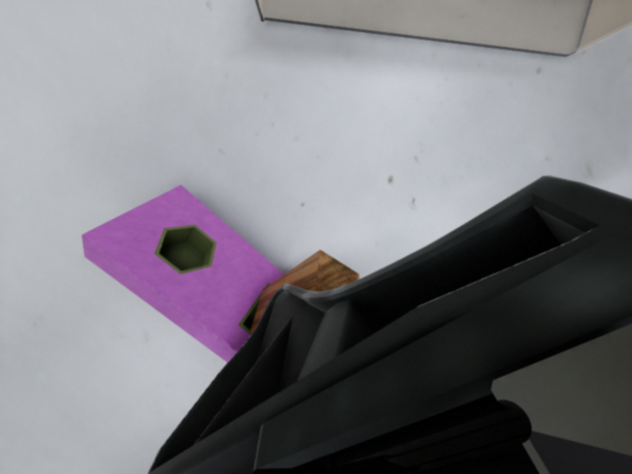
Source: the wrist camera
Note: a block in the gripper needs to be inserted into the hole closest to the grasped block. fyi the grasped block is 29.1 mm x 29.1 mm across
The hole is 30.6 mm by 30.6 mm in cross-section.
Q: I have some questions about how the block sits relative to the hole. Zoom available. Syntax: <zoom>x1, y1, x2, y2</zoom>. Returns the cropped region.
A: <zoom>190, 240, 370, 420</zoom>
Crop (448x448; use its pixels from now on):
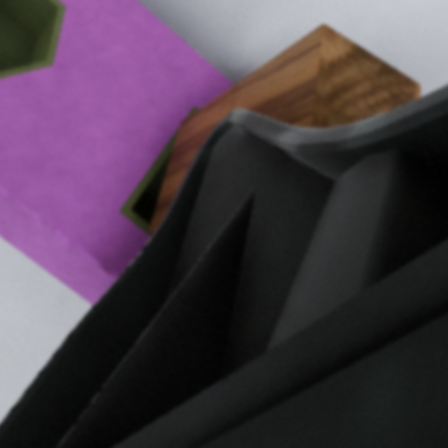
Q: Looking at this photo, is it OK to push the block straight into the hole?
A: Not yet. Swing the block's back end 4 deg to the near side, pivoting on its leading end. Roll it 17 deg clockwise, as seen from its back end. Then push it straight in.
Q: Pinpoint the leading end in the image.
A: (213, 194)
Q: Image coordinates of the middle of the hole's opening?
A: (211, 195)
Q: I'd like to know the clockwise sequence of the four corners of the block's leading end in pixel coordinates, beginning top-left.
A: (180, 121), (267, 163), (249, 270), (147, 232)
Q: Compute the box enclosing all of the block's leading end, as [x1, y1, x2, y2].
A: [147, 121, 267, 270]
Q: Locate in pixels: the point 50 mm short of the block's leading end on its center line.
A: (343, 128)
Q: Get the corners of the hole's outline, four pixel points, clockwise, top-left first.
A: (196, 114), (277, 183), (227, 286), (130, 209)
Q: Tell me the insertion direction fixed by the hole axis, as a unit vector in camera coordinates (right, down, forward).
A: [-0.59, 0.48, 0.65]
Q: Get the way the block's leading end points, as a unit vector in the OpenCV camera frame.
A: [-0.64, 0.48, 0.60]
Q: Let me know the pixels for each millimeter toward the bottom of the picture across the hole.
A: 4.0
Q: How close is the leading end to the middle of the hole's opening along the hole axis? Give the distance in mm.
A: 1.4 mm
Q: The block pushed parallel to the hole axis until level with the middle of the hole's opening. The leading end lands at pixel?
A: (211, 195)
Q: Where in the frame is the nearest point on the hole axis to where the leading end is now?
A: (213, 194)
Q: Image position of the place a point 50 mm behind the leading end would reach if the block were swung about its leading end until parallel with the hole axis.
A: (332, 131)
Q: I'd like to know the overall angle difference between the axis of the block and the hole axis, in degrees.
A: 4 deg
